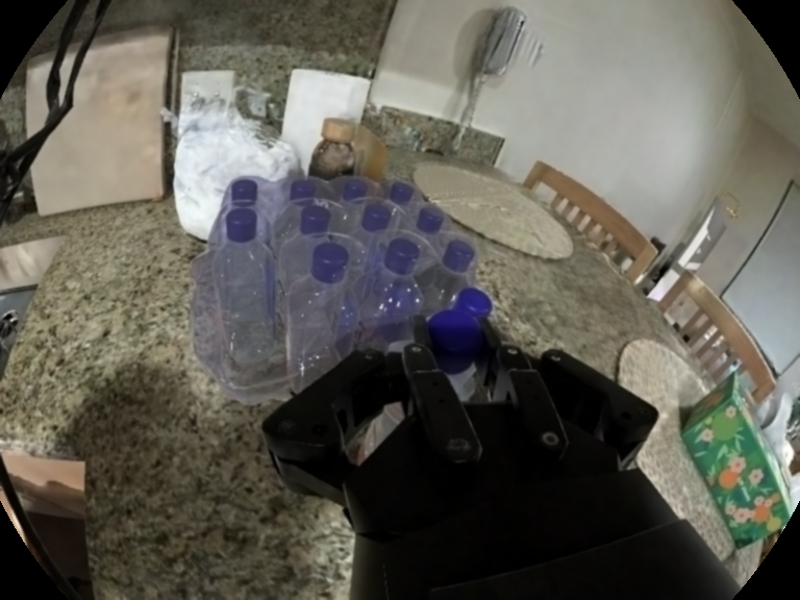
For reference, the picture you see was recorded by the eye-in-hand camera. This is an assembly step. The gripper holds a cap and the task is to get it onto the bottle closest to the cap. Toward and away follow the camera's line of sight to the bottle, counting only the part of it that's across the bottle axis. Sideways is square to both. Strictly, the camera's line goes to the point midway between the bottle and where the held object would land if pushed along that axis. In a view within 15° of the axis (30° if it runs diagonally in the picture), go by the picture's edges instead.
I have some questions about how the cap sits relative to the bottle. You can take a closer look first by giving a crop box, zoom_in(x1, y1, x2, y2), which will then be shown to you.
zoom_in(360, 300, 490, 430)
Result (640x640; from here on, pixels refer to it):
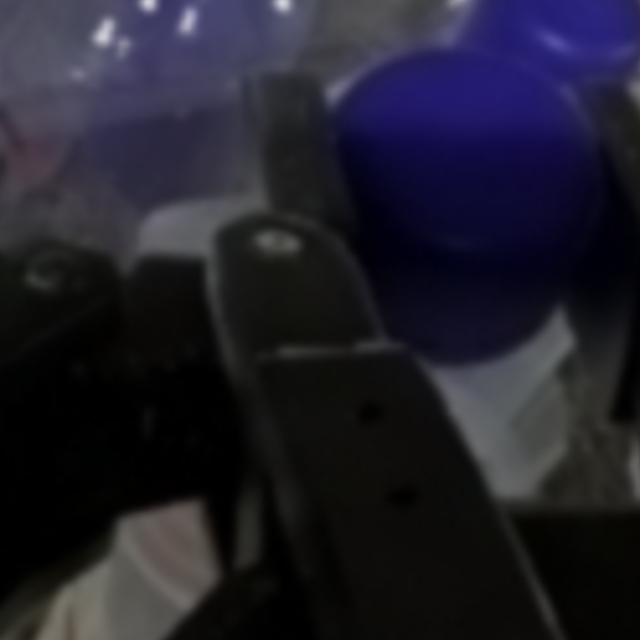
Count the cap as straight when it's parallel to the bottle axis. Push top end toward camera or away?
away
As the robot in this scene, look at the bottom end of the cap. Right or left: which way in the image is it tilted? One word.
right
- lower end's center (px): [436, 256]
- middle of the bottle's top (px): [483, 400]
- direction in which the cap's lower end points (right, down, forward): [-0.05, 0.71, 0.71]
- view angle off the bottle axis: 42 degrees
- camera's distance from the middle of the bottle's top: 18.2 cm
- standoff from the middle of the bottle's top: 18 mm
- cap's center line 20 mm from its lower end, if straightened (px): [511, 137]
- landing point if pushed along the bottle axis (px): [378, 344]
